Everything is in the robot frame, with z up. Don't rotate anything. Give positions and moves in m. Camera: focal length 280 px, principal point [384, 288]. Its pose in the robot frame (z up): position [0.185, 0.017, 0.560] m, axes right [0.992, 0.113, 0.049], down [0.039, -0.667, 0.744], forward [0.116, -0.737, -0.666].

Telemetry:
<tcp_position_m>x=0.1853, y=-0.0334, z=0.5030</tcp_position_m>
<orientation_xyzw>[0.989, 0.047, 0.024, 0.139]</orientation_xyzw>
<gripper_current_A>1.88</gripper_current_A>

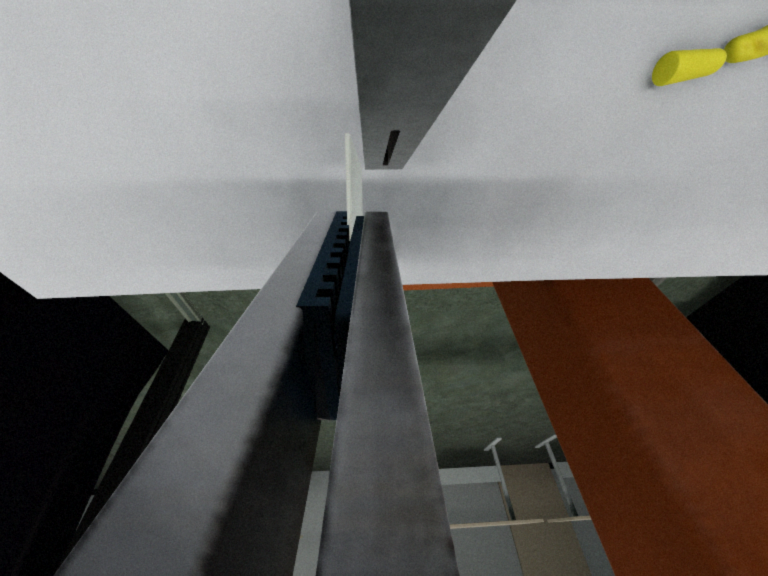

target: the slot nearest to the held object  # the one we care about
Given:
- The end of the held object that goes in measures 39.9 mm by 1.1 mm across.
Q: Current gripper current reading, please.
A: 1.88 A
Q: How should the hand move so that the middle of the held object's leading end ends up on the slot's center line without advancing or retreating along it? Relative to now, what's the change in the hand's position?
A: x=0.0095, y=-0.0009, z=-0.0027
